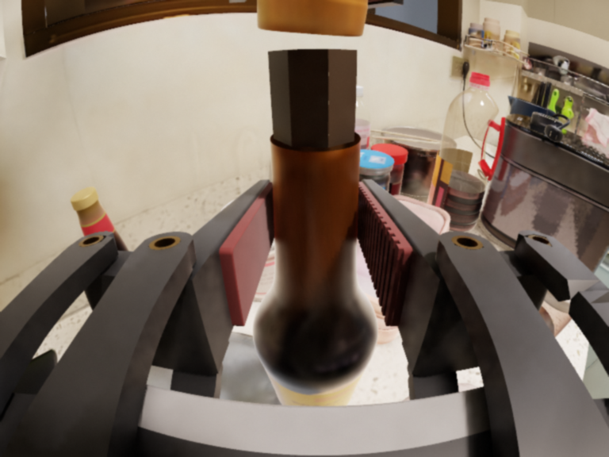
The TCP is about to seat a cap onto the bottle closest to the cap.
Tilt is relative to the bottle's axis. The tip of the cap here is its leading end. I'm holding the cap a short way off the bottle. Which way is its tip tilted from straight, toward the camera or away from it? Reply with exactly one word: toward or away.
away

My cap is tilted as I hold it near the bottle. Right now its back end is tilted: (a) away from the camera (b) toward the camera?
b

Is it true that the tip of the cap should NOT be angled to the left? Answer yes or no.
yes

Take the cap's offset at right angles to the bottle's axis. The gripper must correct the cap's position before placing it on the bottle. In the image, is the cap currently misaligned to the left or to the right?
To the left

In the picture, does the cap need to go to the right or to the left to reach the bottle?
It needs to go to the right.

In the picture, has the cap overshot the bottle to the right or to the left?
It has overshot to the left.
